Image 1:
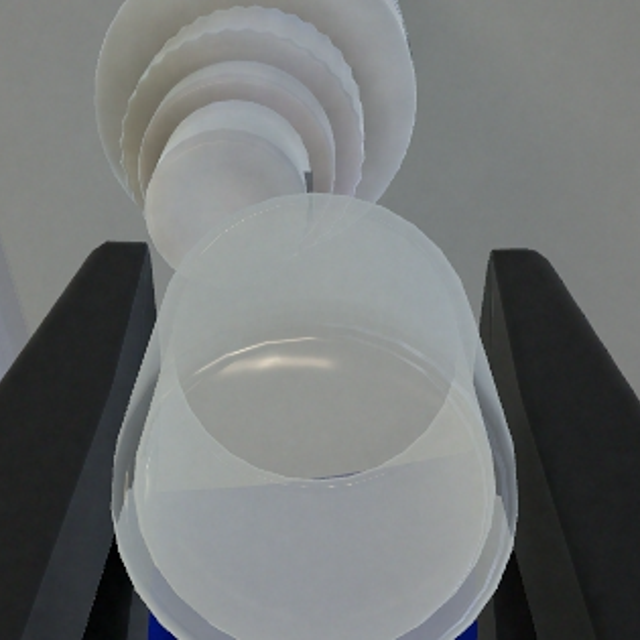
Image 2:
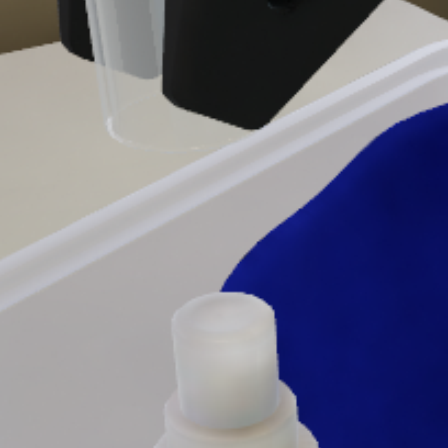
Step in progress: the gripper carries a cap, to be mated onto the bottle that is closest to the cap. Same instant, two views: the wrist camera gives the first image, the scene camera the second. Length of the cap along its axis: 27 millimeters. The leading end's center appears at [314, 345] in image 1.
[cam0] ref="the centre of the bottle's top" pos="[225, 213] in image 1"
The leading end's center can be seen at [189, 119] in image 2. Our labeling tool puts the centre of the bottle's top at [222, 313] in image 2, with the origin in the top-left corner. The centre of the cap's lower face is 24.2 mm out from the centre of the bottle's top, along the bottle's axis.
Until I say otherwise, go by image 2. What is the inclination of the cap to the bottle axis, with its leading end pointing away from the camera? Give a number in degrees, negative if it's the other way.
0
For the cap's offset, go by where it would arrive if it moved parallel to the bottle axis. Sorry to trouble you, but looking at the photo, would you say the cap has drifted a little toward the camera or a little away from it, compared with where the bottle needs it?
away
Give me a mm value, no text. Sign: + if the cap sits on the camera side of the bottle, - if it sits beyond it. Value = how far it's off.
-7.9
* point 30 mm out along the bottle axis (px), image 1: [193, 338]
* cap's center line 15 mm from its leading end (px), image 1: [314, 427]
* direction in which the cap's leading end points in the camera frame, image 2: [0.04, 0.85, 0.53]
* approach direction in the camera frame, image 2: [0.01, 0.85, 0.52]
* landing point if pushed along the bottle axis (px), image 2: [204, 286]
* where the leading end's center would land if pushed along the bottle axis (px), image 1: [318, 243]
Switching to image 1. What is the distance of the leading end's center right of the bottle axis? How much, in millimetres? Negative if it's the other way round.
8.0
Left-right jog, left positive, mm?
8.0 mm
